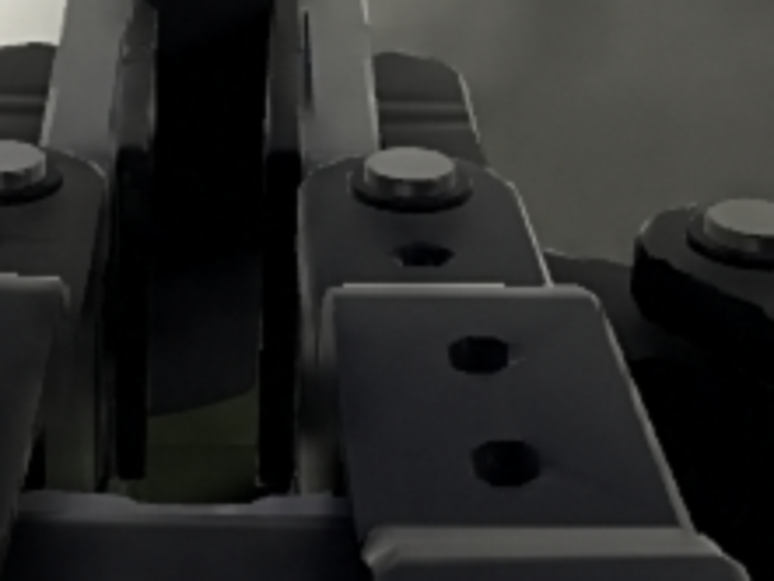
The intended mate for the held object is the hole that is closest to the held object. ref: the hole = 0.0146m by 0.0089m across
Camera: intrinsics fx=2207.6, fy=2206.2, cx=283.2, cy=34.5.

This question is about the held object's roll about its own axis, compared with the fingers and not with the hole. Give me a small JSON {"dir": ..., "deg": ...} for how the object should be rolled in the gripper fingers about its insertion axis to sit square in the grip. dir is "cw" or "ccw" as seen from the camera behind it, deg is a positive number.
{"dir": "cw", "deg": 26}
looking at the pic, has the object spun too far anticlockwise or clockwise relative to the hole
anticlockwise
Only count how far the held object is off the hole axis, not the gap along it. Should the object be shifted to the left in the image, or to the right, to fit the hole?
It should be shifted to the right.
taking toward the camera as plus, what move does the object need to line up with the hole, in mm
+7.3 mm
